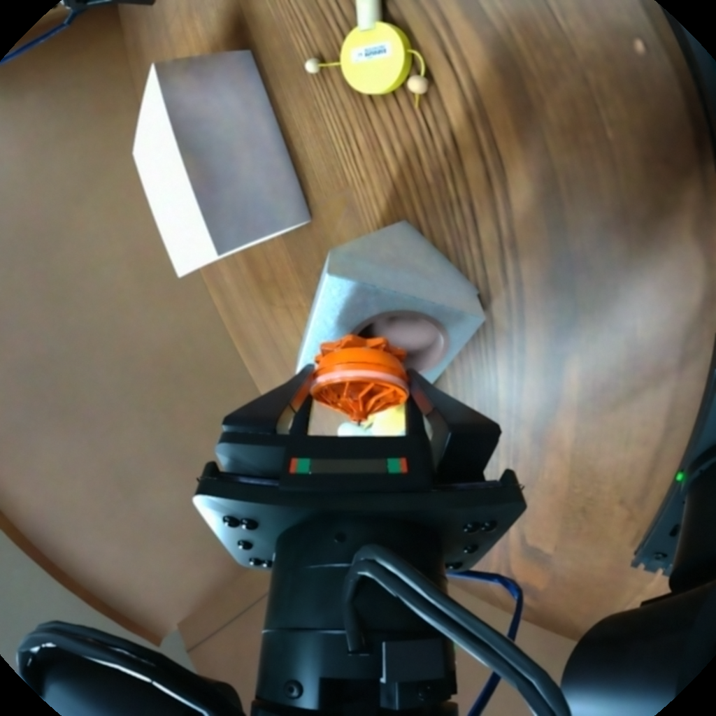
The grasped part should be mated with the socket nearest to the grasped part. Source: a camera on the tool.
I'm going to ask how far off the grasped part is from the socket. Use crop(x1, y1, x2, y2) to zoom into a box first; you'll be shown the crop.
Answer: crop(220, 230, 500, 510)
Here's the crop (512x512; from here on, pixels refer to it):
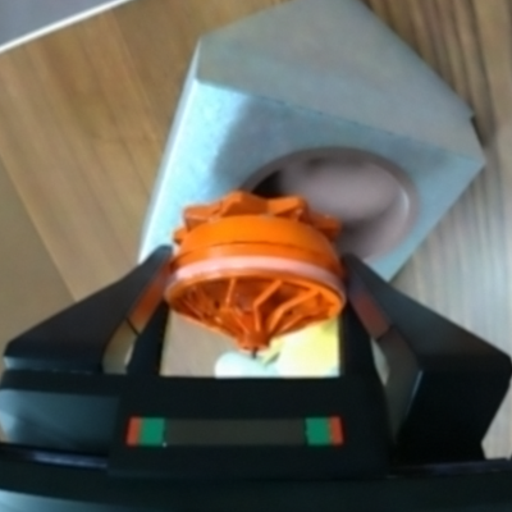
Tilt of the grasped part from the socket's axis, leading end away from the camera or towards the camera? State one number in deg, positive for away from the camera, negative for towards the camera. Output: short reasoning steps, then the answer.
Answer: If it were straight, the grasped part would be seen about 50° from end-on
It's seen about 64° from end-on
Its rear end leans 64 - 50 = 14° away from the camera, so its leading end points towards the camera
Answer: -14
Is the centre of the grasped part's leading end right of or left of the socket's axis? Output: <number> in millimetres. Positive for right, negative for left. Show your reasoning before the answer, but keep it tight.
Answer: Leading end at (257, 232), socket at (325, 218)
Gap along the axis ≈ 15.0 mm
Pushed straight in, it lands at (256, 196)
Its miss has a component of 67.6 px left
Scale that way ≈ 3.07 px/mm
Offset = 67.6 / 3.07 = 22.0 mm
Answer: -22.0
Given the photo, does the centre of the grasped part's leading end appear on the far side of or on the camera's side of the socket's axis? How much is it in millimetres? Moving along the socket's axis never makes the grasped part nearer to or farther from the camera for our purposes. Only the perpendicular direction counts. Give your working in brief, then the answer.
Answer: Leading end at (257, 232), socket at (325, 218)
Gap along the axis ≈ 15.0 mm
Pushed straight in, it lands at (256, 196)
Its miss has a component of 25.5 px towards the camera
Scale that way ≈ 2.06 px/mm
Offset = 25.5 / 2.06 = 12.4 mm
Answer: 12.4 mm to the camera's side
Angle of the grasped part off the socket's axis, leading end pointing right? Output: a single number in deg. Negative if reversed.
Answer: +3
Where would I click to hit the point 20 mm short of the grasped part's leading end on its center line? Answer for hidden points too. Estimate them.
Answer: (255, 295)
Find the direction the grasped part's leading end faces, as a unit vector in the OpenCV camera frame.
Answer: [0.03, -0.90, 0.44]
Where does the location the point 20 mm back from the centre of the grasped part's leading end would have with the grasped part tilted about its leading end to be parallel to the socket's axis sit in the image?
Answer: (257, 287)
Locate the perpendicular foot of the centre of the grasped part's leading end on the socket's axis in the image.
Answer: (329, 253)
